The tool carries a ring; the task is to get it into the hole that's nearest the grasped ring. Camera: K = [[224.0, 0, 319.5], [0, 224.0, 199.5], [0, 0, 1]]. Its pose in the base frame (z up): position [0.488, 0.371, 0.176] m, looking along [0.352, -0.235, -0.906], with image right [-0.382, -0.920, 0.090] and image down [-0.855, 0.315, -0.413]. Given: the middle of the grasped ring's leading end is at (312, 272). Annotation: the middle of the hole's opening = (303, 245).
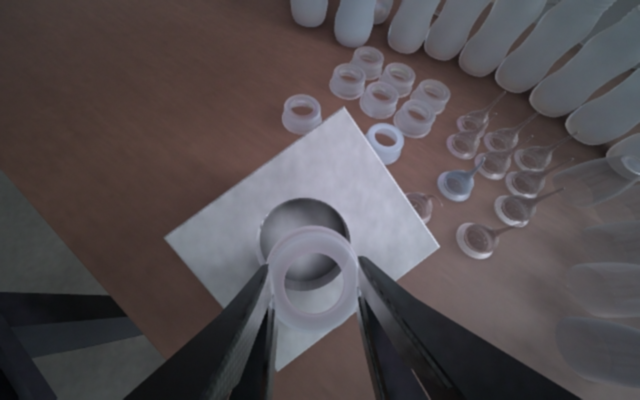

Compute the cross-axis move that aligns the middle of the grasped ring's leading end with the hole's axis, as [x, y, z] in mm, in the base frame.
[11.3, 0.2, 5.6]
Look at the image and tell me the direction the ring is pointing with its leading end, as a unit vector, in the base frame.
[0.31, -0.15, -0.94]
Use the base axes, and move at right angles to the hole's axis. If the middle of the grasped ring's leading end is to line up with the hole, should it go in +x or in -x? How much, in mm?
+x, 11.3 mm
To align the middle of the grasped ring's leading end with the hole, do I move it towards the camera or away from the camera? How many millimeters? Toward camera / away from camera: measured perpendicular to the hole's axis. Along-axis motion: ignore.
Towards, 12.3 mm
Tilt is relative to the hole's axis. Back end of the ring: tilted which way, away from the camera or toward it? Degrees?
Toward the camera, 8°
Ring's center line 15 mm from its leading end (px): (314, 281)
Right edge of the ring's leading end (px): (358, 265)
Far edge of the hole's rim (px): (309, 290)
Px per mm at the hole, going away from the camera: 2.0
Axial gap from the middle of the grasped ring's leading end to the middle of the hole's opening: 4.9 mm
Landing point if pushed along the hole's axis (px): (312, 268)
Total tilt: 9°
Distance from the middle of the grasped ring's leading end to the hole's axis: 12.6 mm
